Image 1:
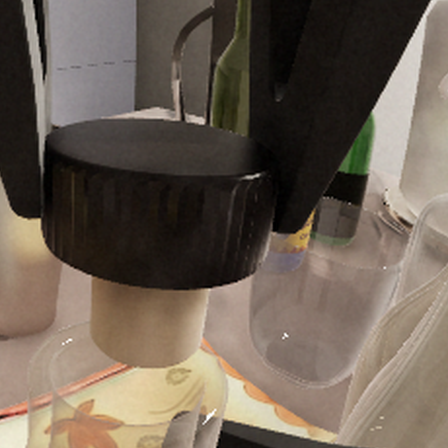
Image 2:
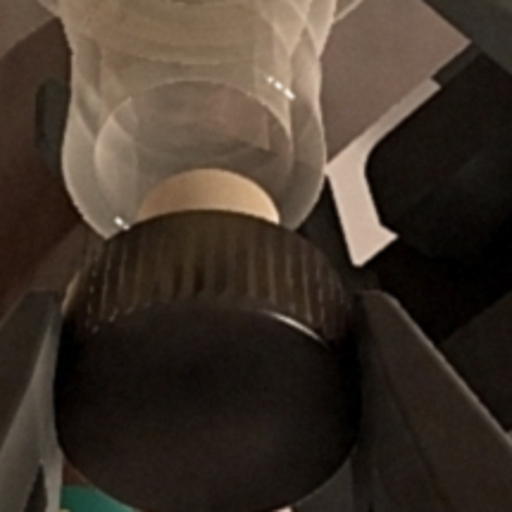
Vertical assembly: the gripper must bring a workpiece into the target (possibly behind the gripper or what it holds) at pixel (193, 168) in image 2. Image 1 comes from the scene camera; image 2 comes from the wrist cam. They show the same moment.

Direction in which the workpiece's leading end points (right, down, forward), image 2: [0.01, -0.46, 0.89]

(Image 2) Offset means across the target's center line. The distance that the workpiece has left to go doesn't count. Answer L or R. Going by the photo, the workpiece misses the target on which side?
R

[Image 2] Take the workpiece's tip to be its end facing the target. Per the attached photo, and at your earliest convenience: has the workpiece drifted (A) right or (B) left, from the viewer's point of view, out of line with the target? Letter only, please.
A
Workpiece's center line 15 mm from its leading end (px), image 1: (154, 237)
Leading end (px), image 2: (207, 221)
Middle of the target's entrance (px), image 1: (129, 370)
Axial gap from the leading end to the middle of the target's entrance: 6.9 mm
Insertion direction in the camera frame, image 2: [0.01, -0.47, 0.88]
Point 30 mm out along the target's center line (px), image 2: (190, 372)

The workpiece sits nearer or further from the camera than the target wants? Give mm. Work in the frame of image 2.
Further, 1.8 mm.

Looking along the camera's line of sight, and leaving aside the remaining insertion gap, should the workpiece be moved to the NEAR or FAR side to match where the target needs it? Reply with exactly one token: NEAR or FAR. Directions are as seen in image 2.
NEAR
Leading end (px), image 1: (145, 338)
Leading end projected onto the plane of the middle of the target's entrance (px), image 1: (140, 378)
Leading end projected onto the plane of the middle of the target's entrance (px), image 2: (207, 181)
